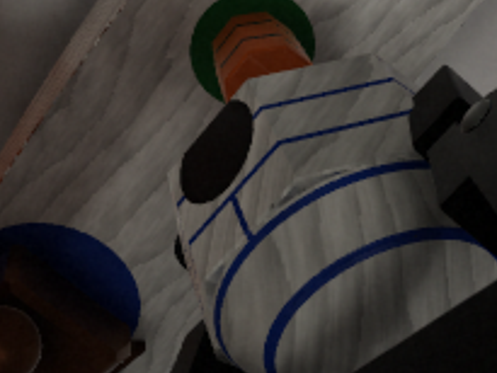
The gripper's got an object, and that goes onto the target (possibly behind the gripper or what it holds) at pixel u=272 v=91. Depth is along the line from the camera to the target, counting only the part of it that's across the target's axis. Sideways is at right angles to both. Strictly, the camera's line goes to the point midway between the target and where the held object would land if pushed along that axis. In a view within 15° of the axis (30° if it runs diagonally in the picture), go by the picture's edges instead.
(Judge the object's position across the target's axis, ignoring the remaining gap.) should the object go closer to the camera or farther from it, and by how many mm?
closer to the camera, 2.6 mm

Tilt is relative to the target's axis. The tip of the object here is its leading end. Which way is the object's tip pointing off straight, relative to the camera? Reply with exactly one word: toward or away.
toward

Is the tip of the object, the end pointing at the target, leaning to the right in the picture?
No

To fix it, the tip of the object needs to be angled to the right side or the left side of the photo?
It needs to be angled to the right side.
